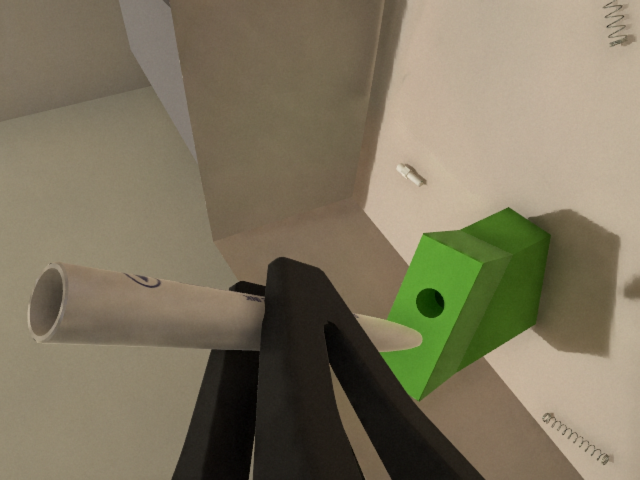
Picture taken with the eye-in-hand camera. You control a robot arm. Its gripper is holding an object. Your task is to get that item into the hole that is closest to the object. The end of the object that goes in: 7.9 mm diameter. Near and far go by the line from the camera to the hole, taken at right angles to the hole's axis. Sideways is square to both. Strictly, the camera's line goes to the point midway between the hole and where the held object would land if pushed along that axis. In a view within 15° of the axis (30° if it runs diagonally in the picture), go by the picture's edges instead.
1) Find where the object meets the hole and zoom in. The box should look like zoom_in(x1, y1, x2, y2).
zoom_in(330, 240, 480, 390)
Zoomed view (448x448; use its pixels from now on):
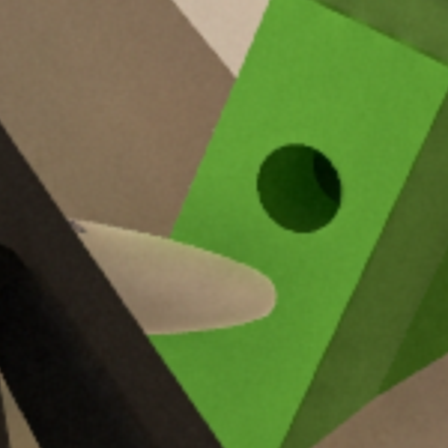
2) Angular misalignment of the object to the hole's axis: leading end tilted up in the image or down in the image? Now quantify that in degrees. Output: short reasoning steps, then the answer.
Leading end at (256, 295)
20 mm back along its center line: (157, 285)
If it were straight, that would be at (162, 344)
The difference has a component of 55.3 px up in the image
At about 11.61 px/mm, that's 55.3 / 11.61 = 4.8 mm
Its rear end leans asin(4.8 / 20) = 14° that way, so its leading end points down in the image
=> down, 14°
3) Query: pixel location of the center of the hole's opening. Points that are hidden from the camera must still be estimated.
(298, 188)
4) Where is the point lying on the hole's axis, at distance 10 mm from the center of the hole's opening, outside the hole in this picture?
(260, 203)
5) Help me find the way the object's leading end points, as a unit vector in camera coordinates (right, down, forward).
[0.60, 0.21, 0.77]
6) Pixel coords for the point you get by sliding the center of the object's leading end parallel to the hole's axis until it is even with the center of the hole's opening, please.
(307, 269)
